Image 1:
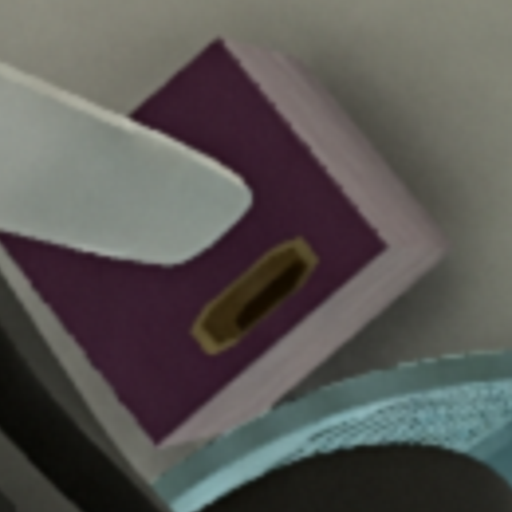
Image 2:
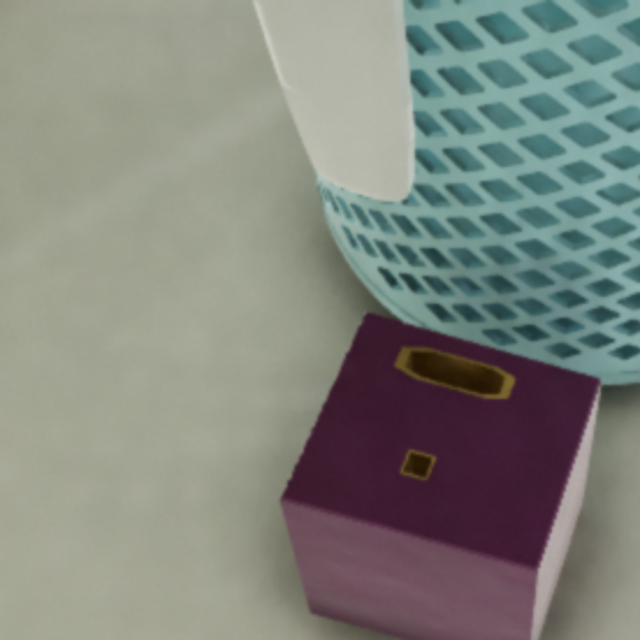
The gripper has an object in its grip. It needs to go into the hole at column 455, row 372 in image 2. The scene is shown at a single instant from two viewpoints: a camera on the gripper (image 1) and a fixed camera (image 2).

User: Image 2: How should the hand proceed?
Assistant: Swing the object's back end 3° right and 10° away from the camera, pivoting on its leading end. Move the object 8 mm right and 2 mm toward the camera. Then slide it straight in.
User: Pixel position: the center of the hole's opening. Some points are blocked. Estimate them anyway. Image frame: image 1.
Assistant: (254, 295)
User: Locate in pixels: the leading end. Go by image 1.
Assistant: (216, 226)
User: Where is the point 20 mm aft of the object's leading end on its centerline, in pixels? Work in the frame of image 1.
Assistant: (119, 190)
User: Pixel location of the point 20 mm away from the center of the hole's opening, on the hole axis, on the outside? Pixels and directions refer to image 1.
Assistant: (198, 299)
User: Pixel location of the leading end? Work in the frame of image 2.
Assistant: (367, 188)
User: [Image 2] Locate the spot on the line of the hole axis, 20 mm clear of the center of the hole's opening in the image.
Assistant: (453, 274)
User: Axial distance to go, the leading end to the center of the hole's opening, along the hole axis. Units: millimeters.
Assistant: 33 mm
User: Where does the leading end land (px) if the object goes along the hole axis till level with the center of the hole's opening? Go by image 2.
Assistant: (385, 364)
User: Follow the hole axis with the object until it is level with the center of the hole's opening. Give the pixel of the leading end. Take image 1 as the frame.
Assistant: (307, 228)
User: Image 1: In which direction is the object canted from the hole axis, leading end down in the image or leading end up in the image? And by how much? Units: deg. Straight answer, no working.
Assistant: down, 7°
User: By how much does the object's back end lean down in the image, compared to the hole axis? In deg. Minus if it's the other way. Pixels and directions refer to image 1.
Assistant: -7
